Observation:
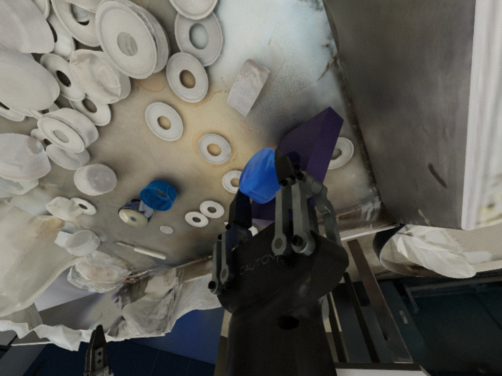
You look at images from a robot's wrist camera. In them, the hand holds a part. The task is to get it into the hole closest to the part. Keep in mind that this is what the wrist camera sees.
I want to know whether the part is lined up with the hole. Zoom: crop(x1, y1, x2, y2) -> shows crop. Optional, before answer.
crop(220, 150, 320, 250)
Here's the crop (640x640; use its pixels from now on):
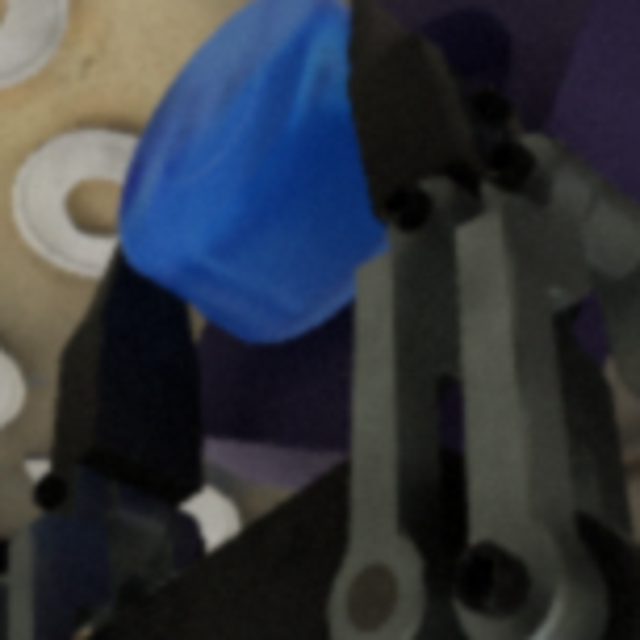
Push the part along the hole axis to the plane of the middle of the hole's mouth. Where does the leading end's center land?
(344, 209)
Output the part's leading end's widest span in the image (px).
335 px
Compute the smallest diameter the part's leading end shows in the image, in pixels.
169 px
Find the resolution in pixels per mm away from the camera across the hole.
2.3
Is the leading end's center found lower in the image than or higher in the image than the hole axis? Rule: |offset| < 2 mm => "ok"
lower
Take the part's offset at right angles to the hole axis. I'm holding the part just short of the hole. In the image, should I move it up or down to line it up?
up
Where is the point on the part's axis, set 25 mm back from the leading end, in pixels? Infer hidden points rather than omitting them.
(211, 119)
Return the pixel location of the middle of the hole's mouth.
(382, 152)
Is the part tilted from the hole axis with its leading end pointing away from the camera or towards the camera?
away
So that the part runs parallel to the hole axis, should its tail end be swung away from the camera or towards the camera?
away
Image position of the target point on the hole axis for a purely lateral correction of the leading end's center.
(358, 135)
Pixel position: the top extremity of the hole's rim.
(483, 7)
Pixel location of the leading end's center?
(320, 193)
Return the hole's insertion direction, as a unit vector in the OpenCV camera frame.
[0.81, 0.50, 0.31]
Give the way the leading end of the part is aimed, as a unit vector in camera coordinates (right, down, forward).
[0.77, 0.47, 0.44]
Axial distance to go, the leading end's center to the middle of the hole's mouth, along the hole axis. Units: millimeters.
5.5 mm
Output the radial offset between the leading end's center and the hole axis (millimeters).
12.0 mm
